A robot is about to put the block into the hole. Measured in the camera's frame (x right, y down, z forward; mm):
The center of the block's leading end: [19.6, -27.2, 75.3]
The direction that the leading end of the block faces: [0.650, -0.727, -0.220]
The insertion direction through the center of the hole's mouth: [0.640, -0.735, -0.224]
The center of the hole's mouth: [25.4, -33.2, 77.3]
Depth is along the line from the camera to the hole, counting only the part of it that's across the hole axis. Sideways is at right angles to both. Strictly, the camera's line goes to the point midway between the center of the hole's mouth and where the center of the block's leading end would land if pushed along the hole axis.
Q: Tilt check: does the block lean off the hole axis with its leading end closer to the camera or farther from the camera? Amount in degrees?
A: 0°
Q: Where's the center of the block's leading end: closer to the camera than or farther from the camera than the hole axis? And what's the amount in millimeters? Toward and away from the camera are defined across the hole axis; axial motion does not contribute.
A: 3.8 mm closer
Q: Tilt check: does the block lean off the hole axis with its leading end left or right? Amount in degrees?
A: 1° right
